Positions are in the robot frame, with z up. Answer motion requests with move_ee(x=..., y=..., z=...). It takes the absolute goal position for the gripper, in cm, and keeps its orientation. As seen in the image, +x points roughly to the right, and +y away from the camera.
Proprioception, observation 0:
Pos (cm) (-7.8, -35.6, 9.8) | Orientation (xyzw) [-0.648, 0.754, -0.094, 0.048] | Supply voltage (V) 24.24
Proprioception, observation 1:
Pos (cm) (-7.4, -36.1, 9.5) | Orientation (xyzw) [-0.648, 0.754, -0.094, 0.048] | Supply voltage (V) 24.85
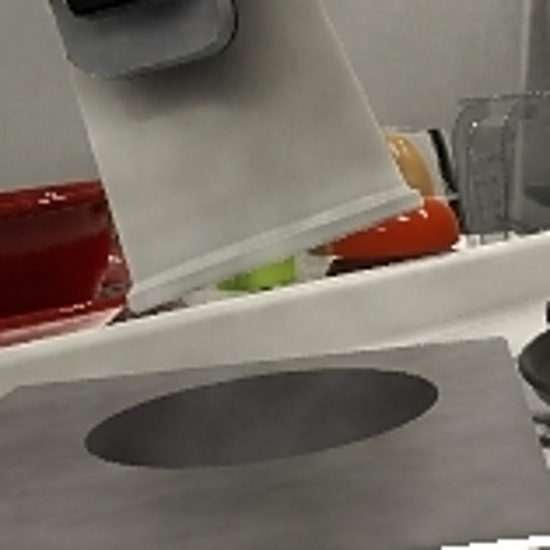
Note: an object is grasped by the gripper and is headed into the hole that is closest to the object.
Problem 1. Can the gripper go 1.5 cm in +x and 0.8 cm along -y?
move_ee(x=-5.9, y=-36.9, z=9.5)
